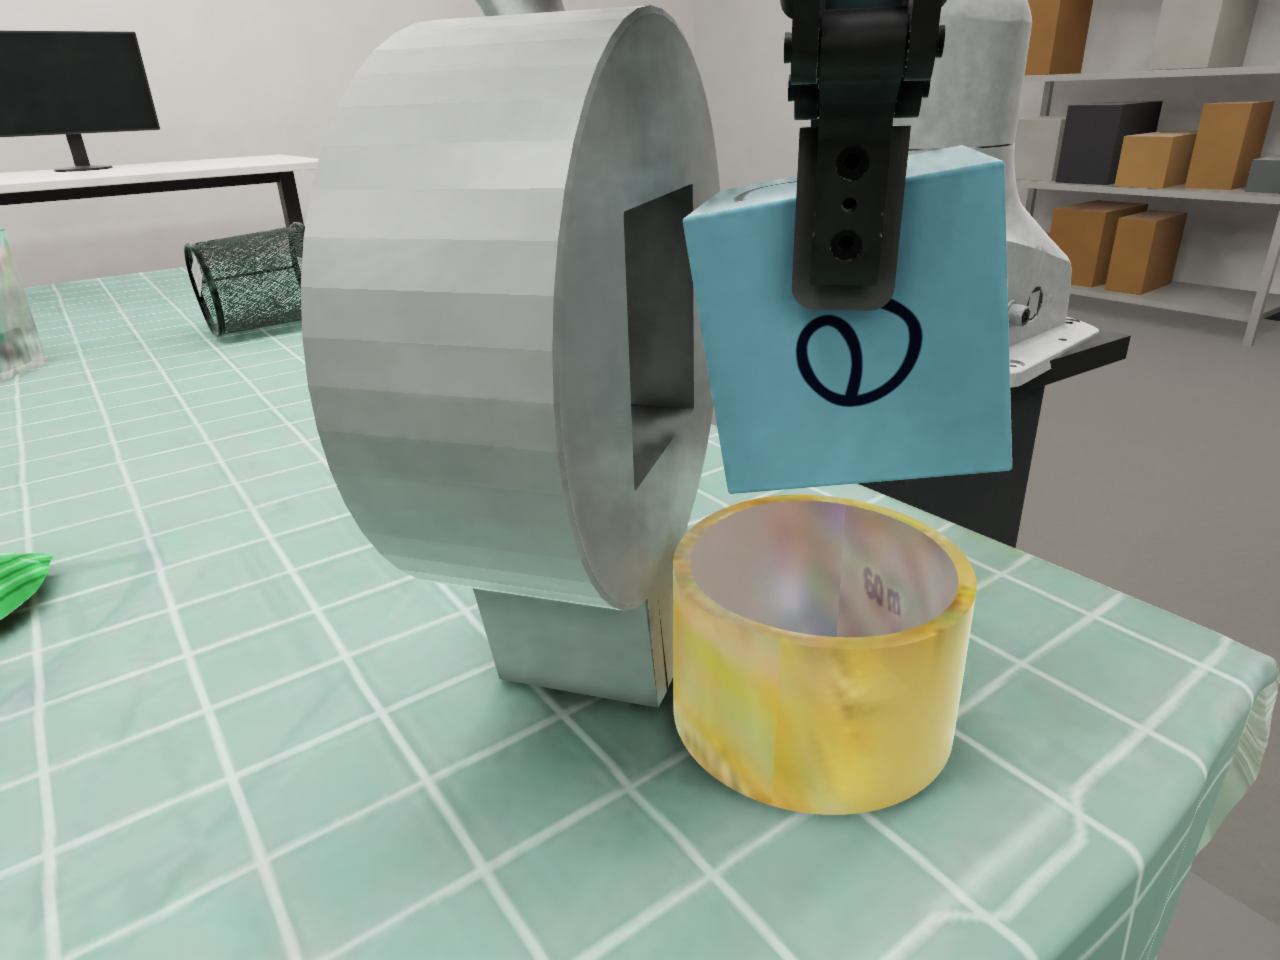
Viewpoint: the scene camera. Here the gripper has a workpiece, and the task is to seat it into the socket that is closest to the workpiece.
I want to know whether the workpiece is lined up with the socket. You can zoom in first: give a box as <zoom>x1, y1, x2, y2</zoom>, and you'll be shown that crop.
<zoom>410, 40, 1060, 690</zoom>
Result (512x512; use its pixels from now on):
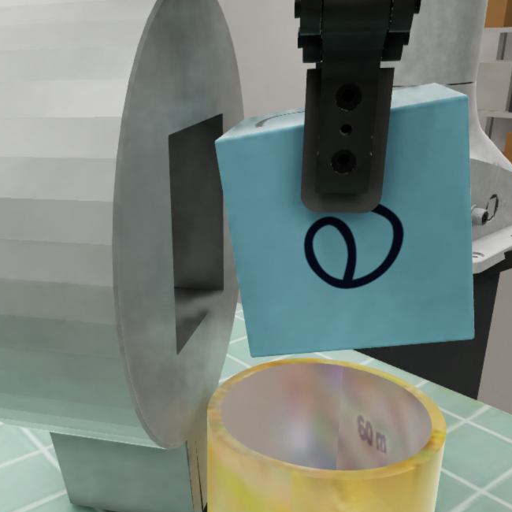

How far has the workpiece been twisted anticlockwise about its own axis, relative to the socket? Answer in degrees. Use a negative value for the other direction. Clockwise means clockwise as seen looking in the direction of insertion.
0
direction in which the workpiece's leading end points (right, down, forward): [-0.96, 0.09, 0.28]
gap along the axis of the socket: 17 mm

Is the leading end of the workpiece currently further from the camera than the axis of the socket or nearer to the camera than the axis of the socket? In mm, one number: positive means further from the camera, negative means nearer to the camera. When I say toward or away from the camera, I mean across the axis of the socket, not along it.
1
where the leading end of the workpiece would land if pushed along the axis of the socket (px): (201, 228)

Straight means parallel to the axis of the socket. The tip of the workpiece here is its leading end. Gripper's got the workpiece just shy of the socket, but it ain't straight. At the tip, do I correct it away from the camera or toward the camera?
Away

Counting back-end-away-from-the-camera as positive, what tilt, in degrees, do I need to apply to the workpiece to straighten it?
-2 degrees
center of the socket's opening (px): (201, 227)
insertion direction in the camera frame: [-0.95, -0.10, 0.28]
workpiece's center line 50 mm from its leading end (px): (394, 209)
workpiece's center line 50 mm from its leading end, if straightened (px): (394, 237)
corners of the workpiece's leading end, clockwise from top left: (213, 140), (243, 118), (269, 292), (250, 358)
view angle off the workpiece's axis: 81°
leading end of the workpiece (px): (246, 230)

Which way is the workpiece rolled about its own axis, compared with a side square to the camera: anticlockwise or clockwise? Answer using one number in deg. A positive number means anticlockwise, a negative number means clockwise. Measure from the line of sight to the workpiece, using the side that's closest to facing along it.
13
